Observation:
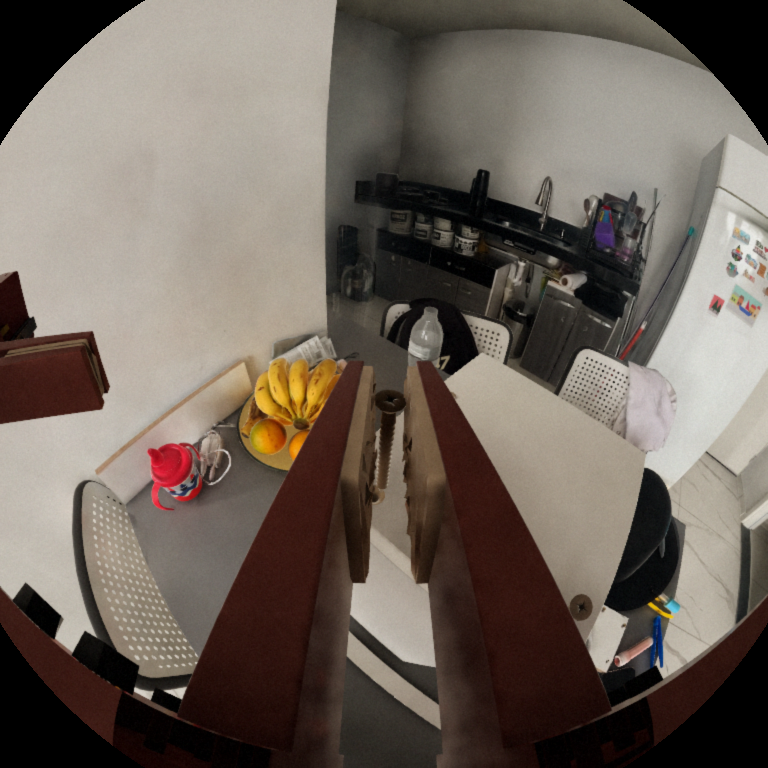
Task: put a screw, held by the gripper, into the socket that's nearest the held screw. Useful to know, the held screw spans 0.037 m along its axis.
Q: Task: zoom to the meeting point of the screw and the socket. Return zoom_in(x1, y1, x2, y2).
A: zoom_in(300, 420, 440, 560)
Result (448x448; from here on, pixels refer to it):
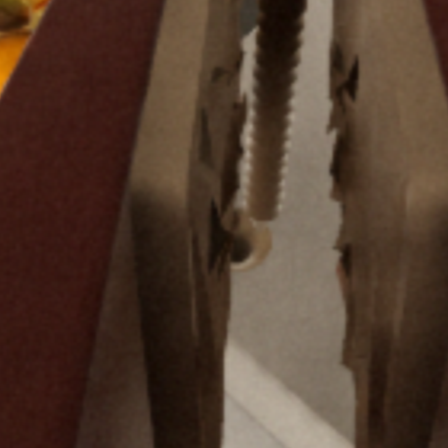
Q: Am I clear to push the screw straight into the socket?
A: Not yet. Tilt the screw's back end 4° towards the camera, pivoting on its leading end. Move the screw 2.3 mm left and 4.7 mm away from the camera. Then push it straight in.
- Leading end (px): (259, 235)
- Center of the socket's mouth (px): (235, 239)
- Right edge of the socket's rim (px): (266, 242)
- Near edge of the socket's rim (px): (232, 267)
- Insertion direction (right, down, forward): [-0.07, 0.75, 0.65]
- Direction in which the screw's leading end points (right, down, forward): [-0.06, 0.80, 0.60]
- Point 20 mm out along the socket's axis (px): (244, 132)
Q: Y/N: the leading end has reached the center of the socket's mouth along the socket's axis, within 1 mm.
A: No
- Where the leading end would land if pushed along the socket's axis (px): (253, 281)
